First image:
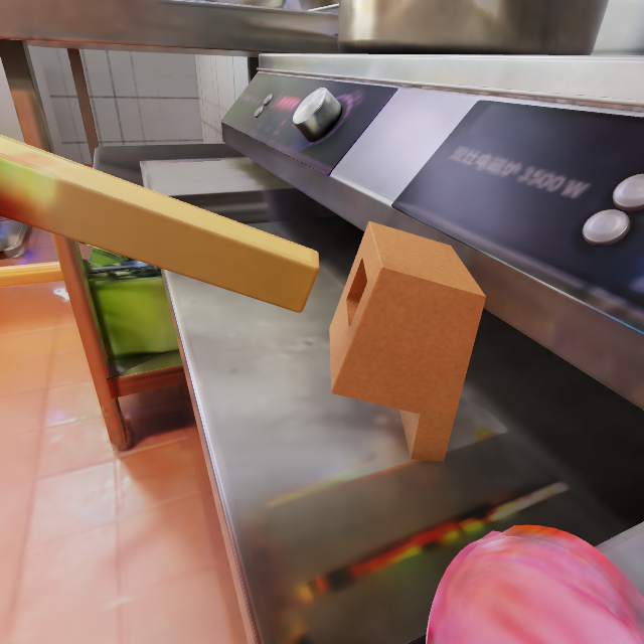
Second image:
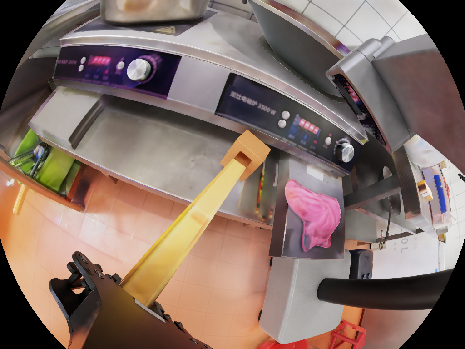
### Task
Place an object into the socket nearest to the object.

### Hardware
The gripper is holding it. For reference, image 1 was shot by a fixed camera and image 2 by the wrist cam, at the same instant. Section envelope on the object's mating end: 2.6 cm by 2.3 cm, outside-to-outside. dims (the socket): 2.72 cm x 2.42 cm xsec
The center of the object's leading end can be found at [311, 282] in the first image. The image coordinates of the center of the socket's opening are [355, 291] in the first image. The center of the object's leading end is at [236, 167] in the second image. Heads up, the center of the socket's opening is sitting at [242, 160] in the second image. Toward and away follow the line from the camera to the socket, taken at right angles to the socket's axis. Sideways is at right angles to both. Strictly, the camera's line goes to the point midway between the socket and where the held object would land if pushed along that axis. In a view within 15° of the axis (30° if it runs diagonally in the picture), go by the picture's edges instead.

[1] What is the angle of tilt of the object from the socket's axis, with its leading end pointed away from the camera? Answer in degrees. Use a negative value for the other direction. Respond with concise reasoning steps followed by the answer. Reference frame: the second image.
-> Leading end at [236, 167]
50 mm back along its center line: [222, 185]
If it were straight, that would be at [220, 186]
The difference has a component of 1.8 px nearer to the camera
At about 0.47 px/mm, that's 1.8 / 0.47 = 3.8 mm
Its tail end leans asin(3.8 / 50) = 4° that way, so its leading end points further from the camera
=> +4
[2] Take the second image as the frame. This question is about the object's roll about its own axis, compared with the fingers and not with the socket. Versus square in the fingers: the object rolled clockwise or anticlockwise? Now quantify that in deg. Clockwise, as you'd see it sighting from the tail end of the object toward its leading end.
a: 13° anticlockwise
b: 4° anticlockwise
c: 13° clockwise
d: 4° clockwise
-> a
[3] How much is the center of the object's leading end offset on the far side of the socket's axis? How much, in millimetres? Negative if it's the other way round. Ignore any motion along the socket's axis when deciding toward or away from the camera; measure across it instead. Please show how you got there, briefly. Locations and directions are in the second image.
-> The second image: leading end at [236, 167], socket at [242, 160]
The first image: leading end at [311, 282], socket at [355, 291]
Let g be the gap along the axis, d the offset away from the second image's camera, and s the offset to the right in the second image
s ≈ -0.6 mm
In the second image it looks 14.5 mm out along the axis: 0.64 g + 0.77 d = 14.5
In the first image it looks 20.6 mm out along the axis: 0.98 g + 0.08 d - 0.19 s = 20.6
Solving: g = 20.8 mm, d = 1.6 mm
=> +1.6
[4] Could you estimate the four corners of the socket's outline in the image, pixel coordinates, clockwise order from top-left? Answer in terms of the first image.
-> [362, 256], [367, 281], [349, 328], [346, 299]
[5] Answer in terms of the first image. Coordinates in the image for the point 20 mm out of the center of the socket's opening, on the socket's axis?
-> [314, 280]
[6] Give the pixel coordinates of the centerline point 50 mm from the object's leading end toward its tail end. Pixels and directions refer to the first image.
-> [203, 244]
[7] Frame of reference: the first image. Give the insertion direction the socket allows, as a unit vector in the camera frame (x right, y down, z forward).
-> [0.96, 0.25, 0.15]
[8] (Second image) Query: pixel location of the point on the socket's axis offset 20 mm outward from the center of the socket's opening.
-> [237, 166]
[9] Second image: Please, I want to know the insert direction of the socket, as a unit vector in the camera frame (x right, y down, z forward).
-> [0.45, -0.56, 0.70]
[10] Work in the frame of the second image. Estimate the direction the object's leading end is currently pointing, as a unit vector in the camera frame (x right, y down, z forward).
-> [0.40, -0.52, 0.75]
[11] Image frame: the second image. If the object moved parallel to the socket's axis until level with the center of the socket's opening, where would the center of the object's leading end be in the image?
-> [242, 160]
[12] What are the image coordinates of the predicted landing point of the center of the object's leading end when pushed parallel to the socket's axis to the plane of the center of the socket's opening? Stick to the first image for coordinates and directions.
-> [354, 293]
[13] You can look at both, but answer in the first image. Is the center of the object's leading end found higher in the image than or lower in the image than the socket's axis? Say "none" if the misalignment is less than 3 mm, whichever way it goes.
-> none
